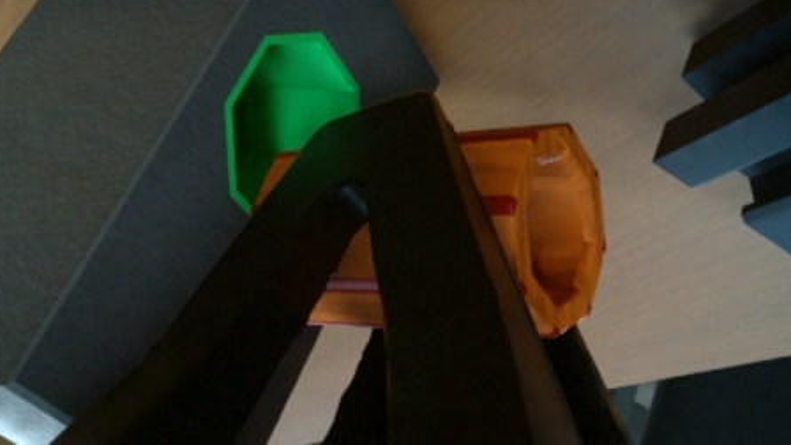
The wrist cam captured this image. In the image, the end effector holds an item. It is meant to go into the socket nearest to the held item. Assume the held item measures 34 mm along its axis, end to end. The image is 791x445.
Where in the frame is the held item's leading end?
(311, 231)
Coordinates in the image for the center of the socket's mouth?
(299, 137)
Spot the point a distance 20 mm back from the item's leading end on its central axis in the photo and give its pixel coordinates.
(447, 229)
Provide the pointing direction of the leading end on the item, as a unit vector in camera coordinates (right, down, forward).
[-0.80, 0.04, 0.60]
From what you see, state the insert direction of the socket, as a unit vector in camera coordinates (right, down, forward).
[-0.80, -0.08, 0.59]
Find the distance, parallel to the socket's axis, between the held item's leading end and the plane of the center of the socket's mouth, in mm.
3.9 mm
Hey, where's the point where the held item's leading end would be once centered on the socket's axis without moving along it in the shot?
(323, 138)
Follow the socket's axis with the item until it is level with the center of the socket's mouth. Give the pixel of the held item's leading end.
(287, 228)
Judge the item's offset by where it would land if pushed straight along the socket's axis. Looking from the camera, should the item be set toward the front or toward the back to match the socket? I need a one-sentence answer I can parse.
It should be set toward the back.
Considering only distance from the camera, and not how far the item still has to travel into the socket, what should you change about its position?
Move it farther from the camera
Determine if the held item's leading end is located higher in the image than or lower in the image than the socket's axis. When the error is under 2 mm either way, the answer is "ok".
Lower
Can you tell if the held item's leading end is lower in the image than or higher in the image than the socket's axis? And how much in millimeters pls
Lower, 11.7 mm
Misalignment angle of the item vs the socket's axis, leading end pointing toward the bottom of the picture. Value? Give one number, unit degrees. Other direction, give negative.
7
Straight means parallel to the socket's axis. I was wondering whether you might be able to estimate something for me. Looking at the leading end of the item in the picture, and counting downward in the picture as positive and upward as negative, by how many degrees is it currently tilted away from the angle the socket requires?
+7°
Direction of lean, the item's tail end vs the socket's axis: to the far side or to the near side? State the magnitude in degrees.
Near side, 1°
